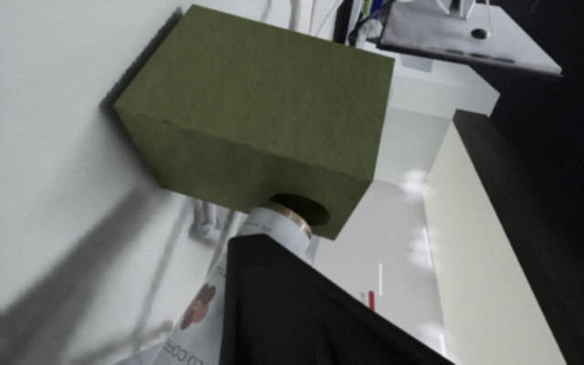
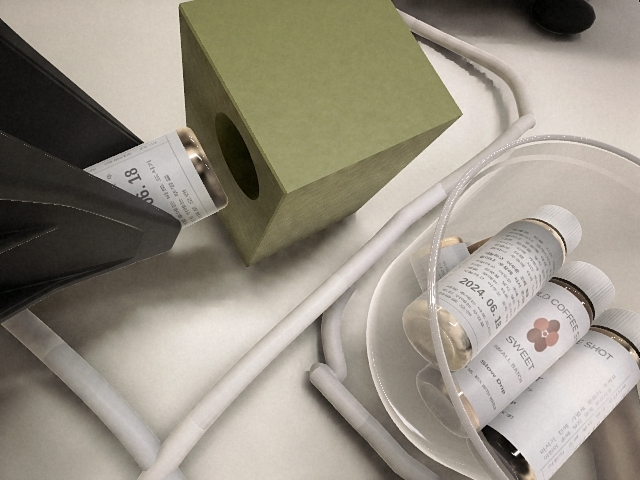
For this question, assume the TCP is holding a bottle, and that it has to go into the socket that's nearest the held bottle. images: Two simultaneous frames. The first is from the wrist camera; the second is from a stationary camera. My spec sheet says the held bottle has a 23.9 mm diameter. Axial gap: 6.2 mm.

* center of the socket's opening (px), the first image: (298, 210)
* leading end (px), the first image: (284, 219)
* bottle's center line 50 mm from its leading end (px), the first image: (202, 357)
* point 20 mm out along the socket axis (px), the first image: (283, 260)
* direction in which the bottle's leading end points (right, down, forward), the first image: [0.46, -0.74, 0.49]
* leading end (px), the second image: (210, 165)
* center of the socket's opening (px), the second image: (236, 157)
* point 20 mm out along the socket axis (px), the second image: (164, 185)
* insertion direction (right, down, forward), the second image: [0.82, -0.43, 0.37]
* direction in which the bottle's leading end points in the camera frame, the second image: [0.87, -0.46, 0.17]
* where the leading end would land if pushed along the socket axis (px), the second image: (231, 157)
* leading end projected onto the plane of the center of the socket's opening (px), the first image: (289, 205)

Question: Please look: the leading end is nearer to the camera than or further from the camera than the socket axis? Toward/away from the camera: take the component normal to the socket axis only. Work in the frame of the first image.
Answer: nearer

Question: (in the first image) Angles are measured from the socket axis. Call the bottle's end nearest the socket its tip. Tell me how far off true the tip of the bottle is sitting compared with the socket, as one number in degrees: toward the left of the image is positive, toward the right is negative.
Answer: -12°

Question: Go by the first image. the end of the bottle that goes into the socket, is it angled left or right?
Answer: right

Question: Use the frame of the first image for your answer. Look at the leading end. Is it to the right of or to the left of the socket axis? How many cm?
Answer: left, 0.40 cm
